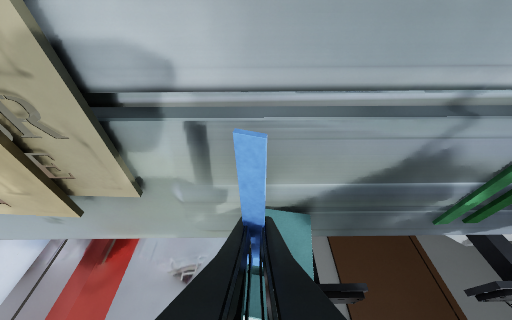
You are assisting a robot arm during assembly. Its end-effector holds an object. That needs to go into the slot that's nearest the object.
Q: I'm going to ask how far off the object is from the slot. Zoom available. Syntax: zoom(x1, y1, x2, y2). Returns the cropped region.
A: zoom(210, 210, 310, 310)
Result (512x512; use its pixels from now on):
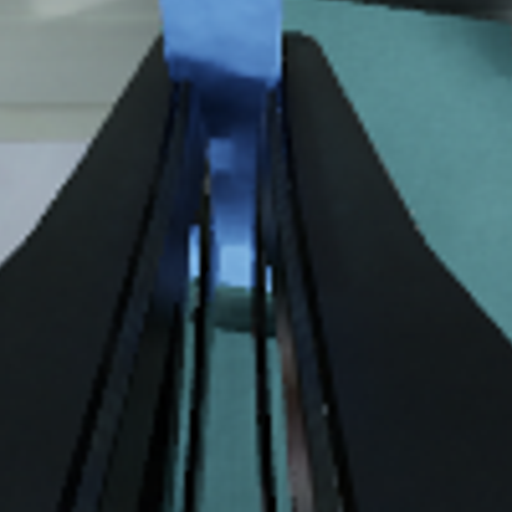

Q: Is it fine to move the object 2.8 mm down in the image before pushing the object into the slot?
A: Not yet. Tilt the object's rear end 7° down in the image, pivoting on its leading end. Then make that move, and guide it straight in.

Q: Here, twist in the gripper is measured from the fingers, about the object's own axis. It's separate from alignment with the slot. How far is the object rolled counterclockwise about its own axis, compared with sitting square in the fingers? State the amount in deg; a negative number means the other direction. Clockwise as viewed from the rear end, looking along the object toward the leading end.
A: -9

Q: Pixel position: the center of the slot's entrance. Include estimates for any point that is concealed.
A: (236, 313)

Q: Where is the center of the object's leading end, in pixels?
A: (233, 271)

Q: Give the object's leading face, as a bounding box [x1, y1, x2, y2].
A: [190, 251, 275, 292]

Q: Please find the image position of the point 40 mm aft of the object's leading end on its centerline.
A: (228, 68)

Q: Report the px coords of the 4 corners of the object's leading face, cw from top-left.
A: (195, 251), (275, 265), (272, 292), (190, 278)

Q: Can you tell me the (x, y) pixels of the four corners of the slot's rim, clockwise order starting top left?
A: (195, 288), (283, 303), (279, 340), (189, 324)

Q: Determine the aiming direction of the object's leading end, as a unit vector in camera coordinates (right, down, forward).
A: [0.01, 0.79, 0.61]

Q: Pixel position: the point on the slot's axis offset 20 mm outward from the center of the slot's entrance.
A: (237, 257)

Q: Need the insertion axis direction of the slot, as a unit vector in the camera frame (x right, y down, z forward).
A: [0.00, 0.71, 0.70]

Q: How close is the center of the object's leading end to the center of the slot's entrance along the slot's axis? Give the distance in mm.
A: Hard to tell when looking along the axis: about 0 to 9 mm. A side view would settle it.

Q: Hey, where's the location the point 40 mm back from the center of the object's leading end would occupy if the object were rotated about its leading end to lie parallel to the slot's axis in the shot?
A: (232, 121)

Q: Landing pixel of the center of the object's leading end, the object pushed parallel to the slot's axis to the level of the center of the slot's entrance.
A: (233, 287)

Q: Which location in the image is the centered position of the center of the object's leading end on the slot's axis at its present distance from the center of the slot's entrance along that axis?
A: (236, 298)

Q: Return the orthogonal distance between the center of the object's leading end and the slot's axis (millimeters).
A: 2.8 mm
